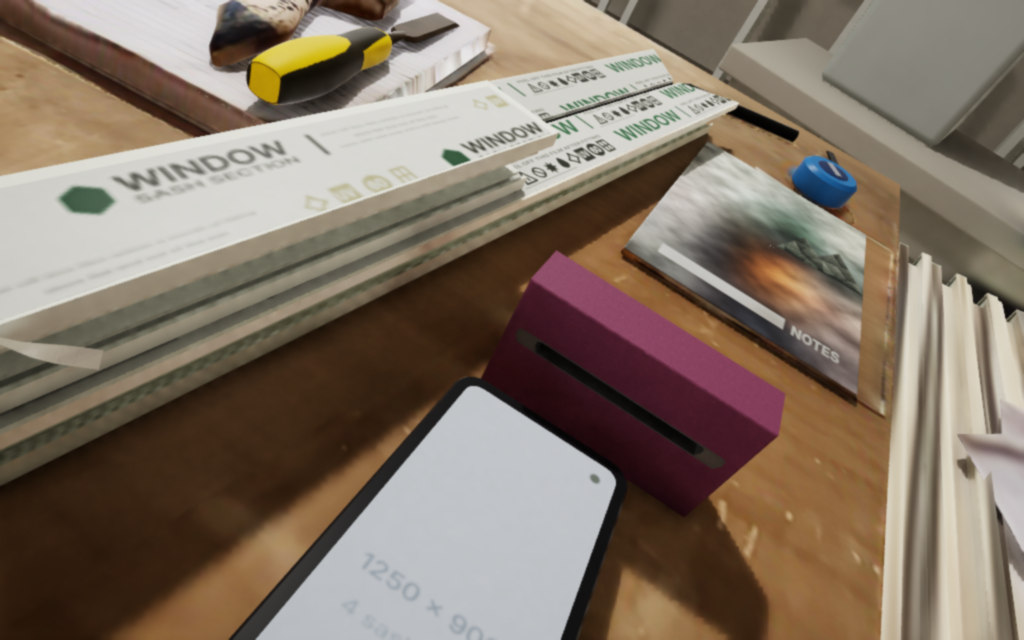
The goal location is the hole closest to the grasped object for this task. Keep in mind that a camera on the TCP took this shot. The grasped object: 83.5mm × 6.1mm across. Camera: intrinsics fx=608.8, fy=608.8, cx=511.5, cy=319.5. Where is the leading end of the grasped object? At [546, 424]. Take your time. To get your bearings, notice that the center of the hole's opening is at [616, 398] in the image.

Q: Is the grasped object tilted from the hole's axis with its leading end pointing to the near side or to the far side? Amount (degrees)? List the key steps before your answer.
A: If it were straight, the grasped object would be seen about 48° from end-on
It's seen about 41° from end-on
Its back end leans 48 - 41 = 7° to the near side, so its leading end points to the far side
=> 7° to the far side
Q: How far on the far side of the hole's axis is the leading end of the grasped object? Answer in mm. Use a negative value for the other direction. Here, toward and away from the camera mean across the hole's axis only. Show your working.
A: Leading end at [546, 424], hole at [616, 398]
Gap along the axis ≈ 20.7 mm
Pushed straight in, it lands at [564, 395]
Its miss has a component of 23.9 px to the far side
Scale that way ≈ 1.63 px/mm
Offset = 23.9 / 1.63 = 14.7 mm
=> 14.7
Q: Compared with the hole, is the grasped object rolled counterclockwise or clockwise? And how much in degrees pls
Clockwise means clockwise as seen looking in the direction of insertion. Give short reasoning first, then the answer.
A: Across its leading end, its midline runs from [478, 380] to [616, 469]
Matched to the hole, that would run from [478, 380] to [616, 469]
So it's rolled about 0°
=> 0°
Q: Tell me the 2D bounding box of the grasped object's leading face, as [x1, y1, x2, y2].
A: [478, 376, 618, 471]
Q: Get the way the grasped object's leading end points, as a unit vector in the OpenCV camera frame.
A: [0.37, -0.43, 0.82]
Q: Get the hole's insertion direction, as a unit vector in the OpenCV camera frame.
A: [0.44, -0.51, 0.74]
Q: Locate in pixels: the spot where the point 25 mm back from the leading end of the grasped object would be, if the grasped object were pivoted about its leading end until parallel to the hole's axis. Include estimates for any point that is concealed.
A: [521, 464]
